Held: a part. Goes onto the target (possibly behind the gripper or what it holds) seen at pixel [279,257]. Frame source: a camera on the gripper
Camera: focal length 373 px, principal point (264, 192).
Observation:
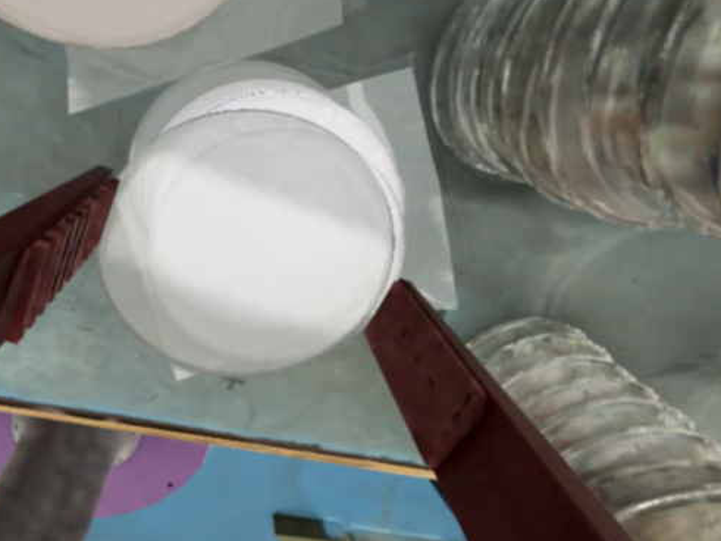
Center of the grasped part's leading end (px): (248, 256)
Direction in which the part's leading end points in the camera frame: [-0.06, -0.31, 0.95]
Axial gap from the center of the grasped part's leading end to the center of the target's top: 10 mm
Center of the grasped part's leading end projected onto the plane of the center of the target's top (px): (247, 241)
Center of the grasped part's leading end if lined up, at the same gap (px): (282, 272)

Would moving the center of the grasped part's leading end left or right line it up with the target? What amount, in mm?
10 mm right

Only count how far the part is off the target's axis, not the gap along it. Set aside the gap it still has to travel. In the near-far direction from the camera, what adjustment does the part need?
Move it farther from the camera.

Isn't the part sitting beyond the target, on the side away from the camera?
No
